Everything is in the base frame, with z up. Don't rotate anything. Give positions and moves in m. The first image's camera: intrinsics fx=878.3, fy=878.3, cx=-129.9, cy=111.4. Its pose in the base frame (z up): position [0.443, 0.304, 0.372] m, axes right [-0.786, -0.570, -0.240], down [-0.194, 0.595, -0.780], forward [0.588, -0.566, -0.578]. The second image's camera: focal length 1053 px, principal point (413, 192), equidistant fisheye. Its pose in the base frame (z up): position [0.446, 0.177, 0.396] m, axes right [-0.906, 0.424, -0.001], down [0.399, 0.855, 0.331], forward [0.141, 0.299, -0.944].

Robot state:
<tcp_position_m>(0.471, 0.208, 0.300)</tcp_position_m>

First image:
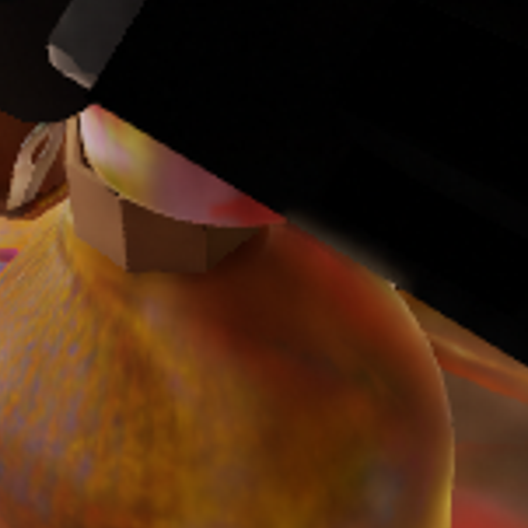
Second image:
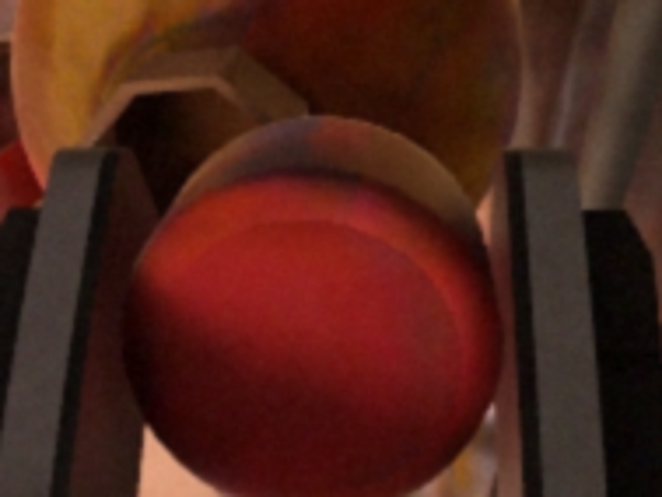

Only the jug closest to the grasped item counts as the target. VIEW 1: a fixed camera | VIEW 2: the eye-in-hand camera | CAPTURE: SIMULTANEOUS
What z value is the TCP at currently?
0.300
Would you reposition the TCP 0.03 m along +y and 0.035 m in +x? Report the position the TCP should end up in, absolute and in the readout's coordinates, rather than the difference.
(0.506, 0.238, 0.300)
